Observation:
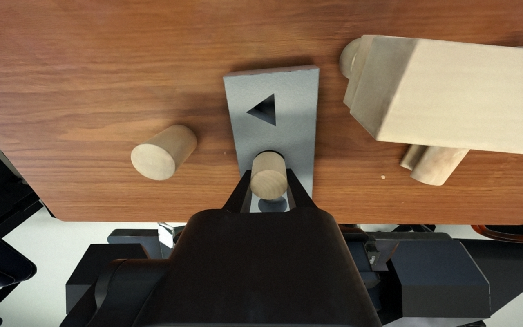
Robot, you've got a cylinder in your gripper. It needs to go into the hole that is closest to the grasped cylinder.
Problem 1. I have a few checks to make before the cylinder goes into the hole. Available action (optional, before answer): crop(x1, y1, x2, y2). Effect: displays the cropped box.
crop(230, 110, 330, 210)
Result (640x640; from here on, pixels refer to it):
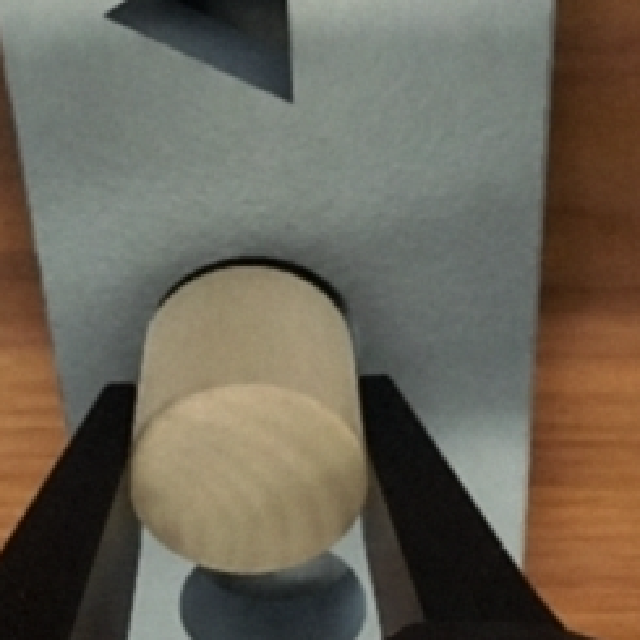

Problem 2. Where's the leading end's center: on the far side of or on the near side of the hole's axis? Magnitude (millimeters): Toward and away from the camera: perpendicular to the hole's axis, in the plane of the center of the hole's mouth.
2.5 mm to the near side

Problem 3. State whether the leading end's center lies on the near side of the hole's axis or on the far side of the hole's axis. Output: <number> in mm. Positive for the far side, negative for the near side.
-2.5
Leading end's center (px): [248, 355]
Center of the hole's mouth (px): [252, 350]
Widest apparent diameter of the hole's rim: 214 px
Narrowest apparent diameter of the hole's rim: 179 px
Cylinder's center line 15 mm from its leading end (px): [248, 417]
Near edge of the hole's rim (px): [254, 256]
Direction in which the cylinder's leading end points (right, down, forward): [0.03, -0.53, 0.85]
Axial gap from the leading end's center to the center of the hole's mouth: 5.1 mm
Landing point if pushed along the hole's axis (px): [248, 335]
